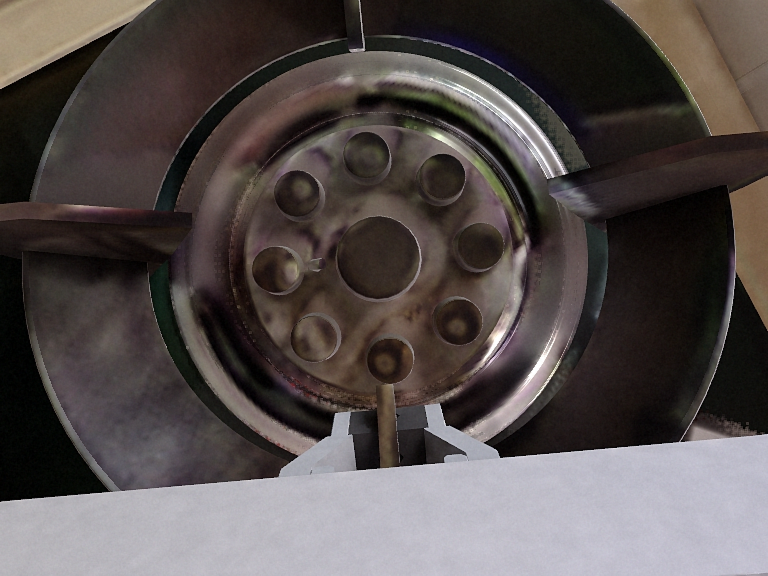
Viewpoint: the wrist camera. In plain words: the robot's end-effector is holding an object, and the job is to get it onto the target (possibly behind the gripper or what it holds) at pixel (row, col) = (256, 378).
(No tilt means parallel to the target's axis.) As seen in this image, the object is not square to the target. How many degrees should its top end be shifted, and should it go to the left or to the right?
2 degrees, to the right
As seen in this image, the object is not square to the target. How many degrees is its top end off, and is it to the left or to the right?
2 degrees, to the left
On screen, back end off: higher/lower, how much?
Higher, 12°
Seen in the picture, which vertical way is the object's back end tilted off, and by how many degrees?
Up, 12°
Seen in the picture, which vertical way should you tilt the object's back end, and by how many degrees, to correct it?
Down, 12°
